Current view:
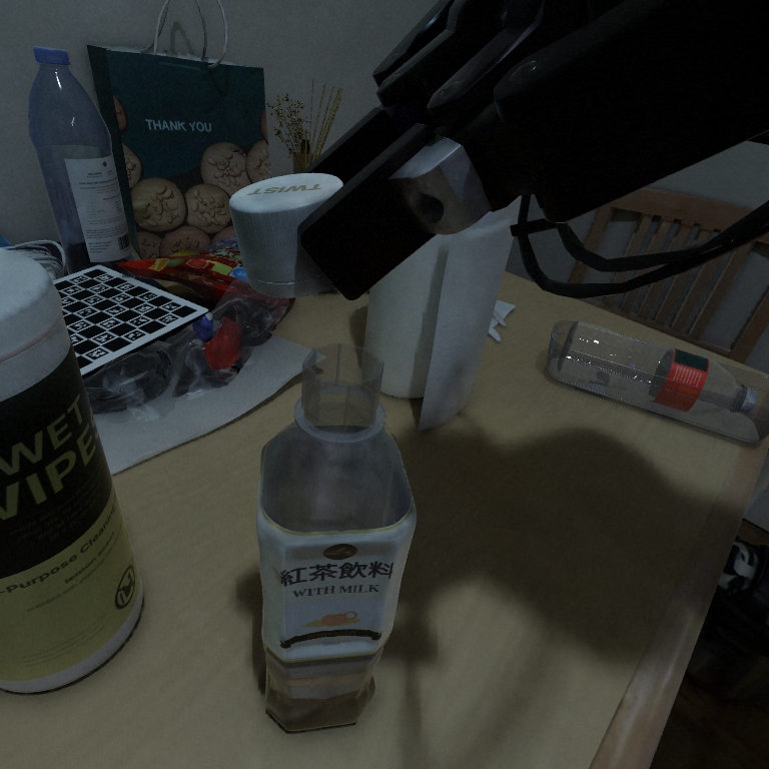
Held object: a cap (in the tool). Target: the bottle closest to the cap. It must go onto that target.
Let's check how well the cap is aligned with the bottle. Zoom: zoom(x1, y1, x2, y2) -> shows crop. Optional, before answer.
zoom(100, 120, 470, 490)
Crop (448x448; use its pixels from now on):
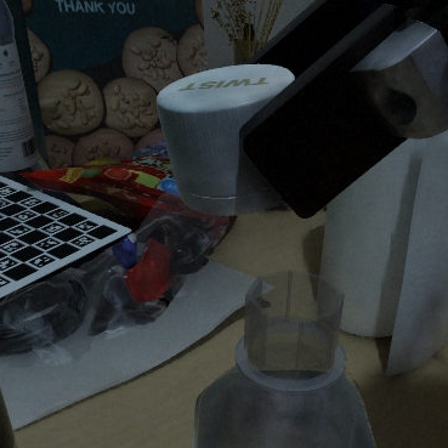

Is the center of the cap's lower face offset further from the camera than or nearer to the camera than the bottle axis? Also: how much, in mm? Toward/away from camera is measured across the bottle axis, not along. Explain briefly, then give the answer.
Lower end at (249, 181), bottle at (295, 294)
Gap along the axis ≈ 32.3 mm
Pushed straight on, it lands at (246, 298)
Its miss has a component of 7.0 px nearer to the camera
Scale that way ≈ 2.03 px/mm
Offset = 7.0 / 2.03 = 3.4 mm
So: 3.4 mm nearer

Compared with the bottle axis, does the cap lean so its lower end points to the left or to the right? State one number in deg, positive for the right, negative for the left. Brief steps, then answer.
Lower end at (249, 181)
20 mm back along its center line: (228, 92)
If it were straight, that would be at (251, 90)
The difference has a component of 22.7 px to the left
At about 4.87 px/mm, that's 22.7 / 4.87 = 4.7 mm
Its upper end leans asin(4.7 / 20) = 14° that way, so its lower end points to the right
So: 14

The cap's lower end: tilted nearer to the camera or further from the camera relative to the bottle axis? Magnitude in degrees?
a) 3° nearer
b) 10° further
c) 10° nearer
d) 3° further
d

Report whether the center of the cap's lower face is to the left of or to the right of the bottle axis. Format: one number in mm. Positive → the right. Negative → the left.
-13.0
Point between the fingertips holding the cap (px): (253, 151)
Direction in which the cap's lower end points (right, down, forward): [0.11, 0.77, 0.62]
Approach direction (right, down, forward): [-0.12, 0.82, 0.56]
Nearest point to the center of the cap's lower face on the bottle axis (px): (305, 180)
